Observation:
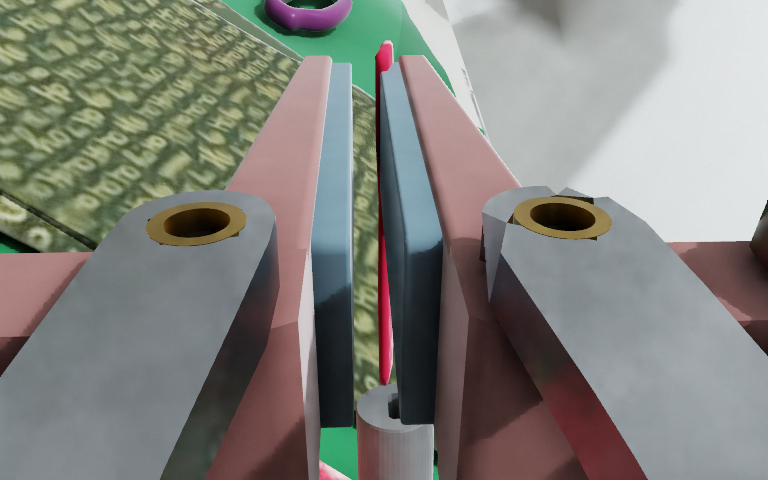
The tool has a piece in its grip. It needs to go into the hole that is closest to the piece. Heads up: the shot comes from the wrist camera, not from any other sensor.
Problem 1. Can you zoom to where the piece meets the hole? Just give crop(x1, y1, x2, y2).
crop(230, 230, 480, 480)
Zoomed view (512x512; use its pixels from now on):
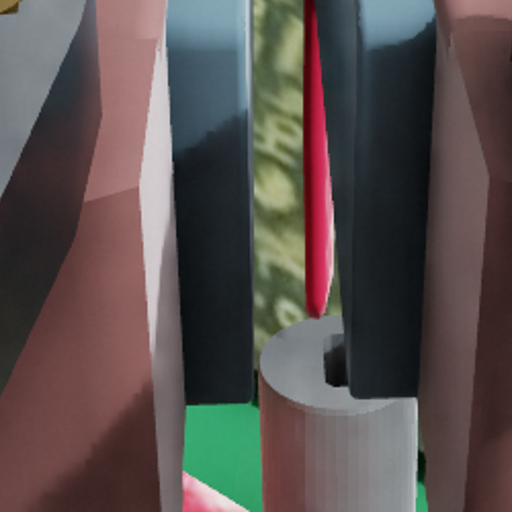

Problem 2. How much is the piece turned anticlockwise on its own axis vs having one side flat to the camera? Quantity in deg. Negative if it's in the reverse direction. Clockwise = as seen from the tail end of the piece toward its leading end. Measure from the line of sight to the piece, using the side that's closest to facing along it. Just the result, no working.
-10

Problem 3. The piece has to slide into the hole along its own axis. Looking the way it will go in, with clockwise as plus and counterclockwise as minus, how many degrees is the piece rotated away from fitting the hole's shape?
+12°

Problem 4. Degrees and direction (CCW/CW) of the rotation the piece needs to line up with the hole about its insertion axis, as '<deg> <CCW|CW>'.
12 CCW

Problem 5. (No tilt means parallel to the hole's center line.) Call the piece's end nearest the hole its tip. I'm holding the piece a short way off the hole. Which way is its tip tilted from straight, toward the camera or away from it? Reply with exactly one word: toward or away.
away

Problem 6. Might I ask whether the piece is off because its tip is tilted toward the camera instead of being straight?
No

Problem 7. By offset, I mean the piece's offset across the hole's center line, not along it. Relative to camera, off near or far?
Far

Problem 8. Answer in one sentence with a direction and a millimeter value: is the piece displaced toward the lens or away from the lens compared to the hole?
It is displaced 4.6 mm away from the lens.
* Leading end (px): (319, 300)
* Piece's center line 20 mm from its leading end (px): (319, 114)
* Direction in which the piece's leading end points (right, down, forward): [0.00, 0.90, 0.44]
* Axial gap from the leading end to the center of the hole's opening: 0.33 cm
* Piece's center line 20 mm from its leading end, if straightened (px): (317, 106)
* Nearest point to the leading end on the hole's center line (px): (338, 328)
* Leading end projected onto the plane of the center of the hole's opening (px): (319, 330)
